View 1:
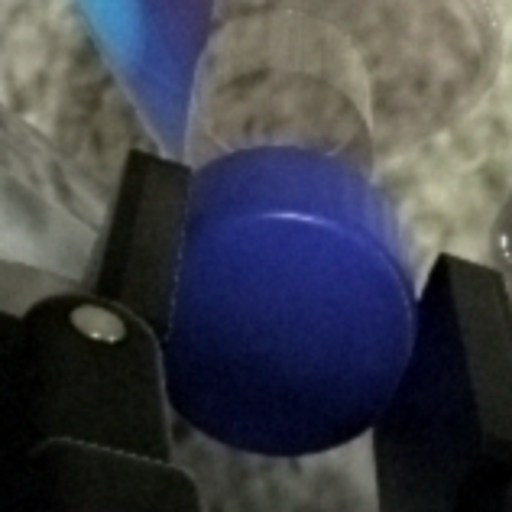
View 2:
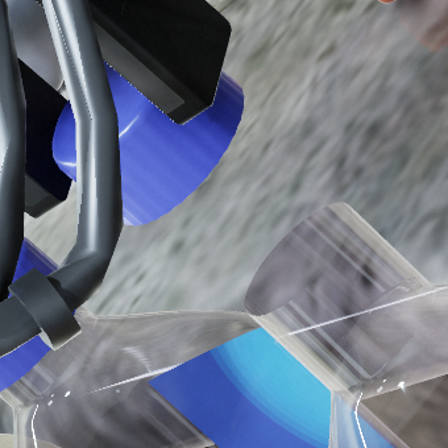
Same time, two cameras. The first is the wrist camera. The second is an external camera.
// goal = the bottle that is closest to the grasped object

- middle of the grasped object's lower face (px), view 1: [278, 269]
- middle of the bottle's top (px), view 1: [277, 156]
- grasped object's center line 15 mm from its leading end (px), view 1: [278, 329]
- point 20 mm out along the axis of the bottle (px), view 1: [274, 232]
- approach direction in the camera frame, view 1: [0.11, -0.31, 0.94]
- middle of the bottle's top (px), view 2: [298, 258]
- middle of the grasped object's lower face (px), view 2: [179, 152]
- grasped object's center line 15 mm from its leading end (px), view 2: [116, 99]
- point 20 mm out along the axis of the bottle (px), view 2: [218, 183]
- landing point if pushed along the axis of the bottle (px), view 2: [295, 261]
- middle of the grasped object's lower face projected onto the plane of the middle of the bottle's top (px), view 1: [282, 154]
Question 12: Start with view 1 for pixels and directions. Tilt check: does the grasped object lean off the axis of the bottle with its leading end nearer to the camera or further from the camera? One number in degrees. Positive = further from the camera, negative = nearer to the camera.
7
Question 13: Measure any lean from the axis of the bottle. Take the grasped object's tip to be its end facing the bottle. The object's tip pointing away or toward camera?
away
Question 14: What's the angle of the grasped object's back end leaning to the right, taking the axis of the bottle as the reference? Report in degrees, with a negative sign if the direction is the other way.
1
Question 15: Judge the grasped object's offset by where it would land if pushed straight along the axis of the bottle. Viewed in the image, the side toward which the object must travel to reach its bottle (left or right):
Left
